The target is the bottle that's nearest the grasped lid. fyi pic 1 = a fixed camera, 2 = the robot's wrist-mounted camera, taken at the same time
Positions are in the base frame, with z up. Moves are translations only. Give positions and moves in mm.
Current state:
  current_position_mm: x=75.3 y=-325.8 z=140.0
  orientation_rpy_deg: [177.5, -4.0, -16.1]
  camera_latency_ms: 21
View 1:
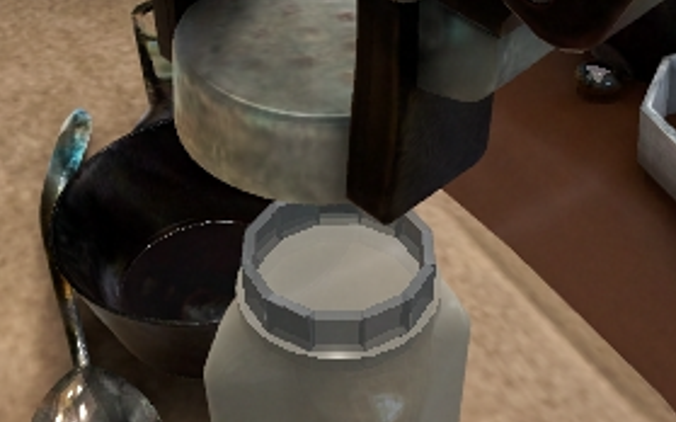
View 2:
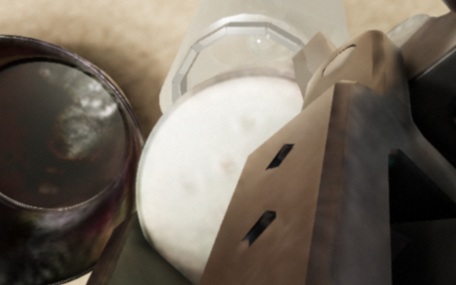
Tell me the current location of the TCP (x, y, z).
x=75.3 y=-325.8 z=140.0
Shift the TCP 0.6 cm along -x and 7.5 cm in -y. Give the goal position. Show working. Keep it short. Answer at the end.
Now at x=75.3 y=-325.8 z=140.0
Move by x=-6.0 y=-75.0 z=0.0
x: 75.3 - 6.0 = 69.3
y: -325.8 - 75.0 = -400.8
z: 140.0 + 0.0 = 140.0
So: x=69.3 y=-400.8 z=140.0
